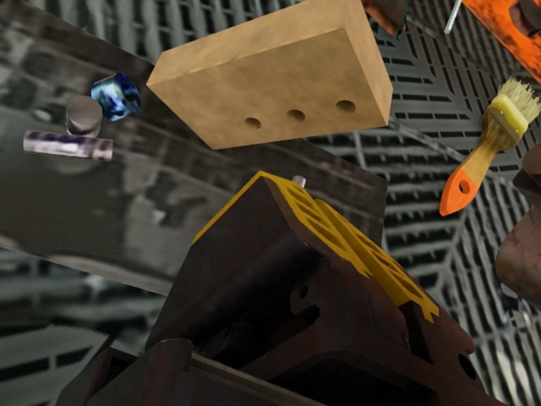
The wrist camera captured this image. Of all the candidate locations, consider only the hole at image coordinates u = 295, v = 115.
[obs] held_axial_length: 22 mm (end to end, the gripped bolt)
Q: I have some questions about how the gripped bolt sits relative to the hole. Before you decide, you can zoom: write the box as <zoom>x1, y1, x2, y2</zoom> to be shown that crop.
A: <zoom>260, 100, 380, 220</zoom>
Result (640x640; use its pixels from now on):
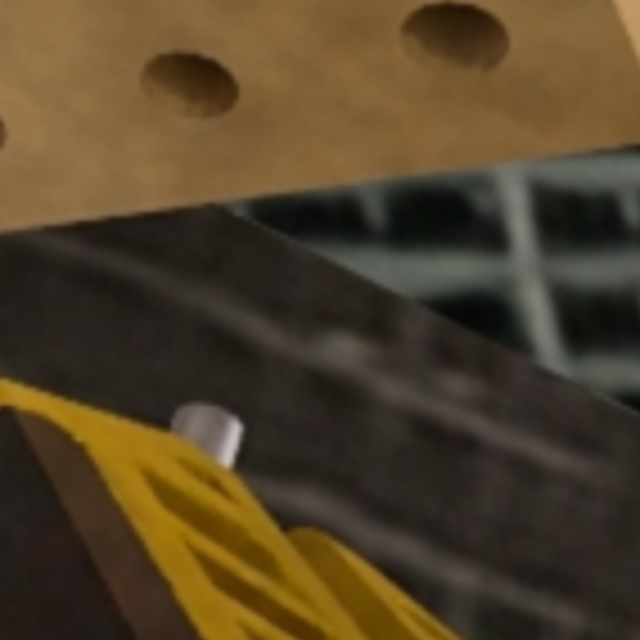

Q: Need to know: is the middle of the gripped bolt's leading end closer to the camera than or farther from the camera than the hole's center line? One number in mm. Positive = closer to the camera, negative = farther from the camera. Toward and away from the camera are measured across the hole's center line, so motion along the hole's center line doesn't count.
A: -8

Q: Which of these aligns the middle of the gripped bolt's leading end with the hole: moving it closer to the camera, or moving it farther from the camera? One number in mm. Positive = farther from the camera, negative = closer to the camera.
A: -8

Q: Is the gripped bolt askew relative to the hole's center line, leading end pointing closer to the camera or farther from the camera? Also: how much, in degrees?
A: Farther, 3°

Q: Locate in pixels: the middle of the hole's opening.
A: x=189, y=86

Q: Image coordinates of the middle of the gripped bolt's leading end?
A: x=208, y=423

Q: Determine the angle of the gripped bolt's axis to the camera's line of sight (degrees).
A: 58°

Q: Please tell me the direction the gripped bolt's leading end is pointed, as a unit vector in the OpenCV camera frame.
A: [0.29, -0.84, 0.46]

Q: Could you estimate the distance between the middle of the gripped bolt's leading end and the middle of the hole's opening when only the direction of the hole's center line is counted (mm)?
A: 24 mm

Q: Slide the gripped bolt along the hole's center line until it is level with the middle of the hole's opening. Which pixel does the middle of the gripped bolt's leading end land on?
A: x=271, y=172

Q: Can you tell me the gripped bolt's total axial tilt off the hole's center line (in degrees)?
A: 4°
